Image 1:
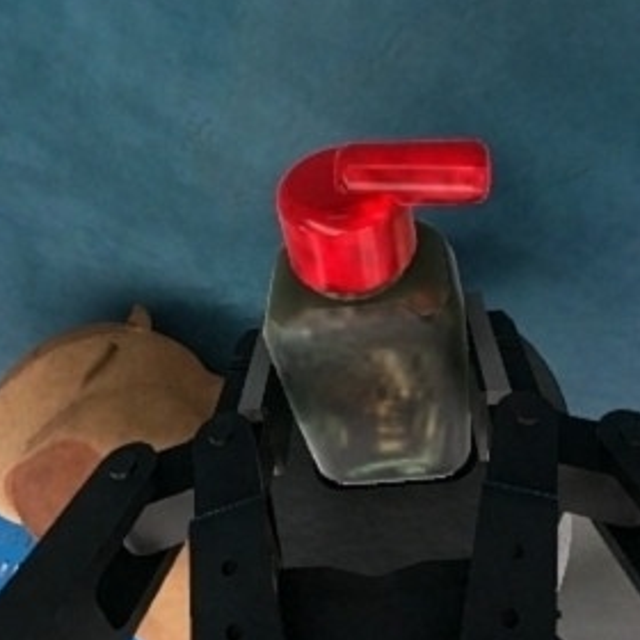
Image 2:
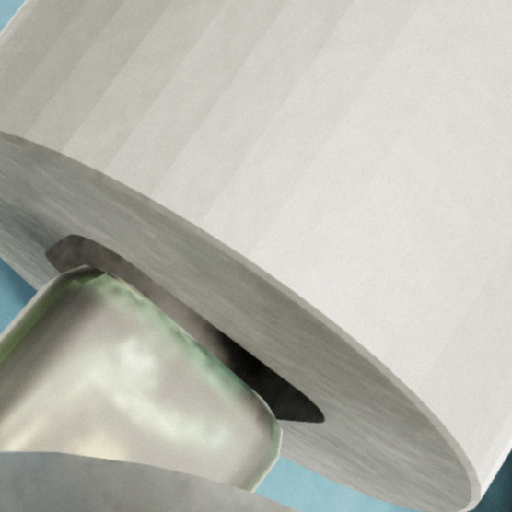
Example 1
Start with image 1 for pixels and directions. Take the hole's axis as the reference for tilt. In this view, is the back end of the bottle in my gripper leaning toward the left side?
No
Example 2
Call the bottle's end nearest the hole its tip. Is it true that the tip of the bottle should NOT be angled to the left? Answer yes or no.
yes
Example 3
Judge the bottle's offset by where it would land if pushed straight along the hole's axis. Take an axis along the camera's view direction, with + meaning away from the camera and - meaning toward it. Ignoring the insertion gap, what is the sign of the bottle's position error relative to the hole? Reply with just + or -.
-
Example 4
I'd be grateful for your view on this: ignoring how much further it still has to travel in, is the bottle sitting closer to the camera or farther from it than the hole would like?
closer
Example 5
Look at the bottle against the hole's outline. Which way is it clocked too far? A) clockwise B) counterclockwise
B
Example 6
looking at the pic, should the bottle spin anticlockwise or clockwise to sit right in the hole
clockwise
